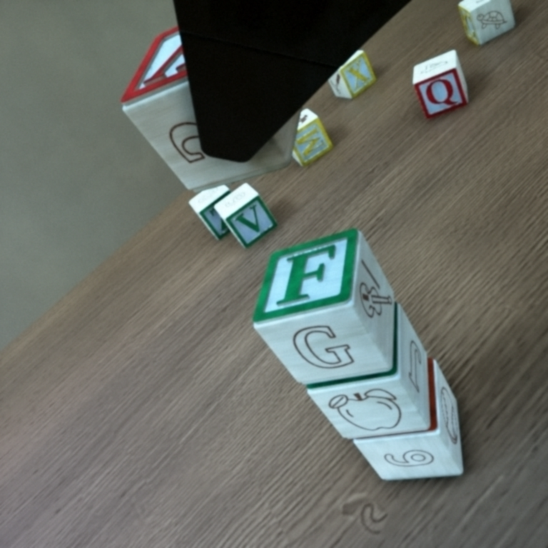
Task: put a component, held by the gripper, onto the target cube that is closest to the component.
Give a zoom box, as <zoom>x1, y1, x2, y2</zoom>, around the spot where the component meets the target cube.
<zoom>120, 60, 440, 380</zoom>
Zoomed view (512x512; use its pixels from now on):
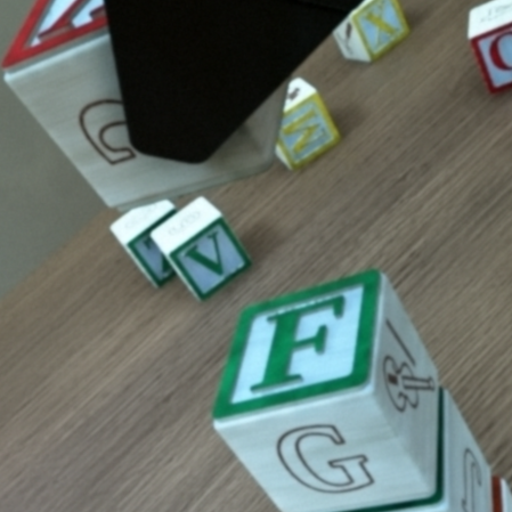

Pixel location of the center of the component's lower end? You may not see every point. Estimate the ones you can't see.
[207, 133]

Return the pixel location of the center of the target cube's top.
[296, 341]

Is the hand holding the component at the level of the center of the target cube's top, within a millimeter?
no

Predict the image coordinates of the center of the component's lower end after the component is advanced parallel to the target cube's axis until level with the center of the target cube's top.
[299, 282]

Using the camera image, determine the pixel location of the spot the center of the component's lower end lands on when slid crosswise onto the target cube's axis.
[195, 185]

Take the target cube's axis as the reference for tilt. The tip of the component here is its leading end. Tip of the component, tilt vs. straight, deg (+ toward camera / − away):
-10°

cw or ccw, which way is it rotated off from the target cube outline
cw

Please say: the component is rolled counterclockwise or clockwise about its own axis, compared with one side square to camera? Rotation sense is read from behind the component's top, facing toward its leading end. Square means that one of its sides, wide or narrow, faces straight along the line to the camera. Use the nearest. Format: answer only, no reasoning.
clockwise

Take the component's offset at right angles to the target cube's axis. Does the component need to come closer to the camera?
Yes.

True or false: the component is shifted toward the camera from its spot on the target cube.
False
